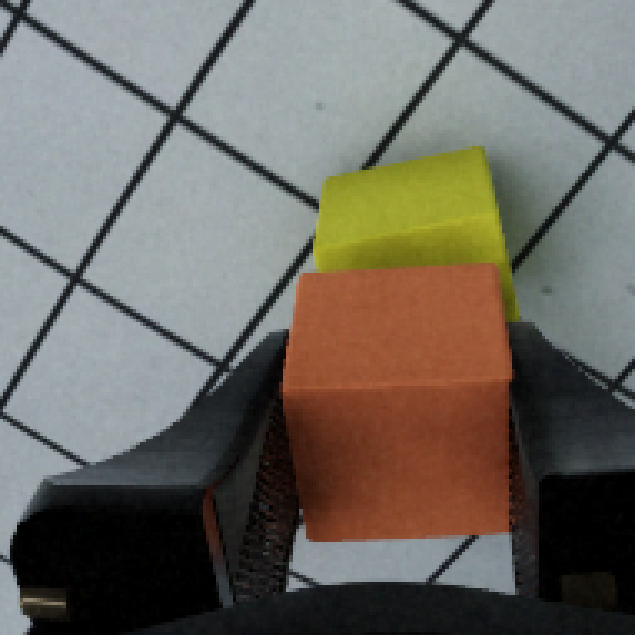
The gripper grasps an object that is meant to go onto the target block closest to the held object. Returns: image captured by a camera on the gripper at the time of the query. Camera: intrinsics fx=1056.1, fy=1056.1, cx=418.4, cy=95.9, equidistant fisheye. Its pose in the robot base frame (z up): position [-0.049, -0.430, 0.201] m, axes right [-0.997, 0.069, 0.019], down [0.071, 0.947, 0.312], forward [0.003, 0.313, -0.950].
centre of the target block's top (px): (424, 313)
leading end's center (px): (403, 343)
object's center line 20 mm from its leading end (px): (403, 414)
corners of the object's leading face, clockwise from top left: (298, 270), (497, 259), (500, 408), (318, 417)
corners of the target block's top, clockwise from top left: (309, 249), (499, 211), (531, 372), (356, 406)
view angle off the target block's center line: 30°
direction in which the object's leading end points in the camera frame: [-0.01, -0.39, 0.92]
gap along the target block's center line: 4.5 mm
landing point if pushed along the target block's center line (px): (403, 330)
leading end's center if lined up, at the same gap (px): (424, 326)
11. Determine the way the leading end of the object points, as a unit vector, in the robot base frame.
[-0.01, -0.08, -1.00]
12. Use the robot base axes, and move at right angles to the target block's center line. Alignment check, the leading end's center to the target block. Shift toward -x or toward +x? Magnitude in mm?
4.1 mm -x
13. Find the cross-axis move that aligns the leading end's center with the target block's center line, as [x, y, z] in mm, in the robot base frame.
[-4.1, -3.3, 0.0]
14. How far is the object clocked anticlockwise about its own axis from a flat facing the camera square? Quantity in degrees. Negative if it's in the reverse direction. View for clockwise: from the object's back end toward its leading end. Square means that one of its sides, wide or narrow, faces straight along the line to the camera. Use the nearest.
4
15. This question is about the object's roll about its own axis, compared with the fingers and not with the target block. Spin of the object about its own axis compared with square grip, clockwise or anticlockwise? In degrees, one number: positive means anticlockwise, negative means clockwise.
0
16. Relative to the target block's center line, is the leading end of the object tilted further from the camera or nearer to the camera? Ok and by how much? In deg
5° nearer
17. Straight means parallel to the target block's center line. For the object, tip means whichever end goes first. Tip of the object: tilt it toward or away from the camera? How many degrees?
Away, 5°
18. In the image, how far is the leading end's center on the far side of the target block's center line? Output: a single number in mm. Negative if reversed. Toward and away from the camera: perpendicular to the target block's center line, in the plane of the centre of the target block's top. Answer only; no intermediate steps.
3.5
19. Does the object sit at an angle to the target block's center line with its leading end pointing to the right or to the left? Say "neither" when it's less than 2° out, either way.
neither
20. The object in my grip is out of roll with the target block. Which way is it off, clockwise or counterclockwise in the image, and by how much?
Clockwise, by 9°.
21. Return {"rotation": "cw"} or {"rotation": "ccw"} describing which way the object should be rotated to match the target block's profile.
{"rotation": "ccw"}
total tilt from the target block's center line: 5°
